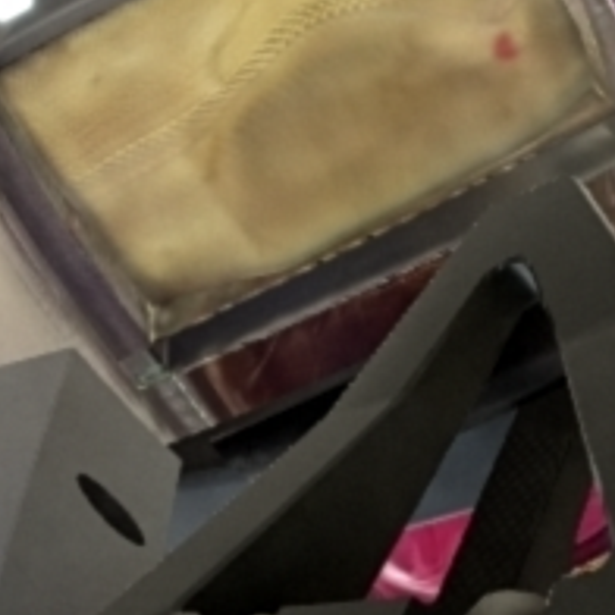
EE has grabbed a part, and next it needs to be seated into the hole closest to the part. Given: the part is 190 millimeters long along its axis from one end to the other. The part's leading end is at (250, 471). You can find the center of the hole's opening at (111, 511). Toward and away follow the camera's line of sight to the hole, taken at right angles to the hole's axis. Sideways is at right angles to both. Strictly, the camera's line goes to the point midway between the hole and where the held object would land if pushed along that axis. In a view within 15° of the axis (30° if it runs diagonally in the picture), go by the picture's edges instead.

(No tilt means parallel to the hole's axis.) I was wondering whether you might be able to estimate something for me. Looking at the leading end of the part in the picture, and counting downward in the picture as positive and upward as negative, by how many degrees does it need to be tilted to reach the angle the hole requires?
-7°

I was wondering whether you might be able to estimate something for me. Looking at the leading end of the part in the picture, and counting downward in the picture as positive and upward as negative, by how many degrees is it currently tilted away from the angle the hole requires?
+7°

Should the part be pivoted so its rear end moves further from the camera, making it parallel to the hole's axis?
yes

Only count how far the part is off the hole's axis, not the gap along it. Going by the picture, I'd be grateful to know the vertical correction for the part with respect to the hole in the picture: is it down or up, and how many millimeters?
Down, 2 mm

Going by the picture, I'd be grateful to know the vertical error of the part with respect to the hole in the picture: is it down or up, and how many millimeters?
Up, 2 mm

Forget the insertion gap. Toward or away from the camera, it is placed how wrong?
Too much toward the camera

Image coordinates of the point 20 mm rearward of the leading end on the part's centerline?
(355, 428)

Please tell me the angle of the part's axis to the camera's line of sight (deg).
50

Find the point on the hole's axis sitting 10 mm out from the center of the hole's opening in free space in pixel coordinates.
(159, 503)

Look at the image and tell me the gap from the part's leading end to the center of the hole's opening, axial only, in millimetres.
29

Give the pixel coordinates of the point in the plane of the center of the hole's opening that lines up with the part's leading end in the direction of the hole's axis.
(99, 498)
